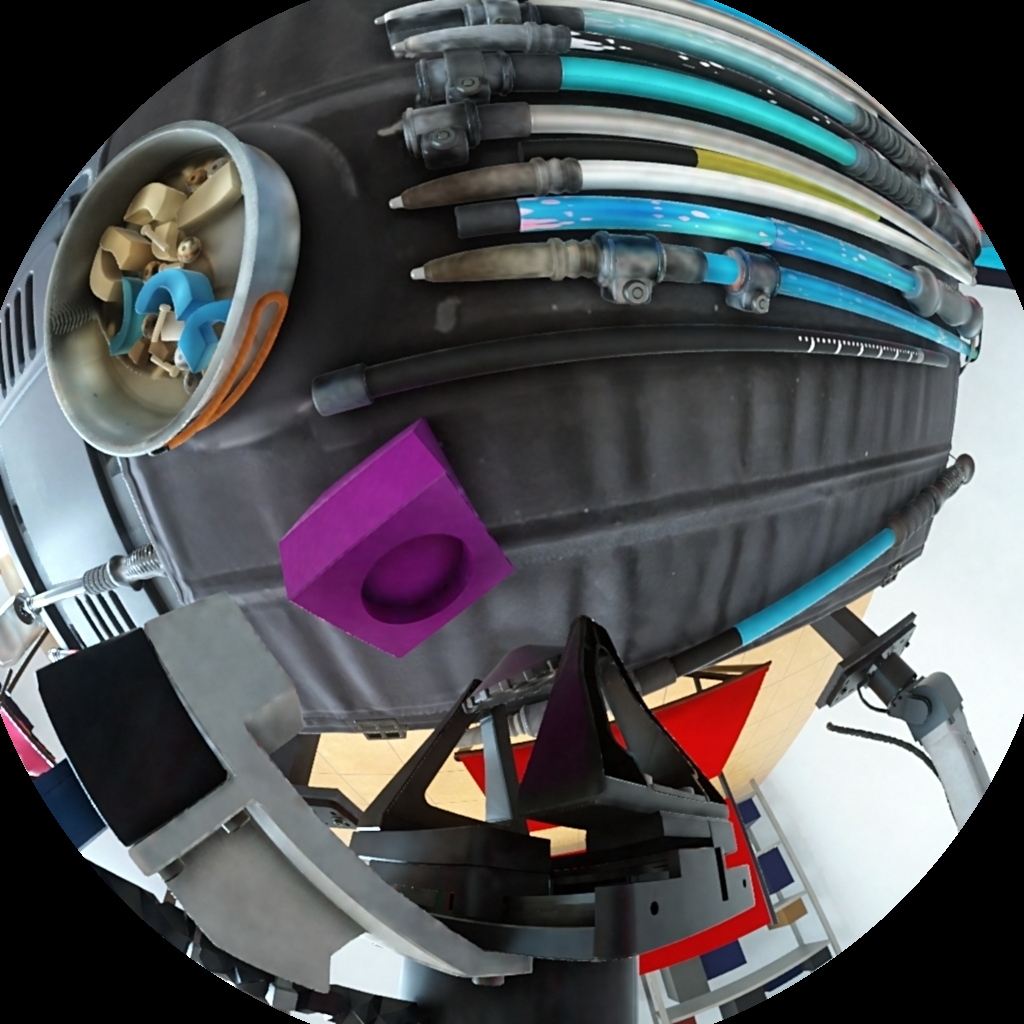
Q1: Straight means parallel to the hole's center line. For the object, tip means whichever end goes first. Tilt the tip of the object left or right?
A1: Left

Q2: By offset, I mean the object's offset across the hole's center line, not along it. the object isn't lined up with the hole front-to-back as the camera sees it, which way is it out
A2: back, away from the camera

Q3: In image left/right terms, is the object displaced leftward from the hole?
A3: No

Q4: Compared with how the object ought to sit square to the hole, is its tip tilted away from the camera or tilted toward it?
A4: Toward it

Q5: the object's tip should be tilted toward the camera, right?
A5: no
